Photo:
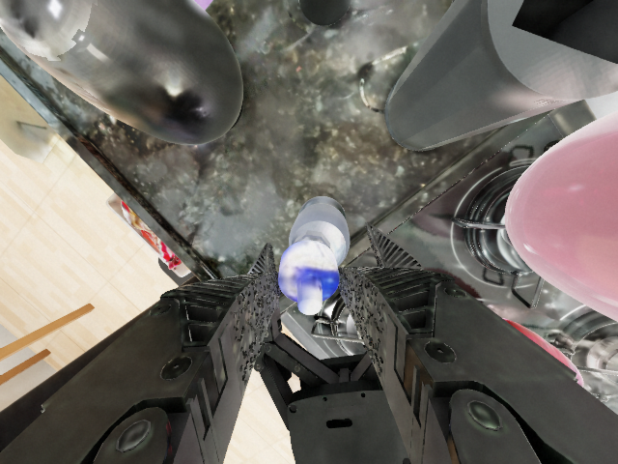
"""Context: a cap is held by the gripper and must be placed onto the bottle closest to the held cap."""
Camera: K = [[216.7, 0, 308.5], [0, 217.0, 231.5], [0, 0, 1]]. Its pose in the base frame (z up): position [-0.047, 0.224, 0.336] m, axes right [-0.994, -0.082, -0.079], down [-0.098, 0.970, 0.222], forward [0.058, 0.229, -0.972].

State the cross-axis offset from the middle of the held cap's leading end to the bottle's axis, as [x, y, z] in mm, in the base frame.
[-0.3, -0.3, 0.0]
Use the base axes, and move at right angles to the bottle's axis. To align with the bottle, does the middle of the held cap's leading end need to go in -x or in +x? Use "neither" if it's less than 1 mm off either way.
neither
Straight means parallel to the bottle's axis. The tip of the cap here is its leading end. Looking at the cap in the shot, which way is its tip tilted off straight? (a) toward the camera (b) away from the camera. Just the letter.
a
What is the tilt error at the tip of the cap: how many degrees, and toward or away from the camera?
11° toward the camera
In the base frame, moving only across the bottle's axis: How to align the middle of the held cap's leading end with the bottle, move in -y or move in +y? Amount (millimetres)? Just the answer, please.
-y, 0.3 mm
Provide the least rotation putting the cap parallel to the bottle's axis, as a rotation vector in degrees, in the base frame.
[12, 7, 0]
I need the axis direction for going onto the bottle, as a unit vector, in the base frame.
[0.00, 0.00, -1.00]
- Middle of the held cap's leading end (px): (308, 264)
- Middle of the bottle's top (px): (311, 253)
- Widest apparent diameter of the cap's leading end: 56 px
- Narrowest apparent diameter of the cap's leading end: 46 px
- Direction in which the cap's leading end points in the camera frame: [-0.03, -0.43, 0.90]
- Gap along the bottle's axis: 17.4 mm
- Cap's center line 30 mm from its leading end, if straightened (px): (302, 291)
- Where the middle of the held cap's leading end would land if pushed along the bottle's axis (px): (310, 253)
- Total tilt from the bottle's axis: 14°
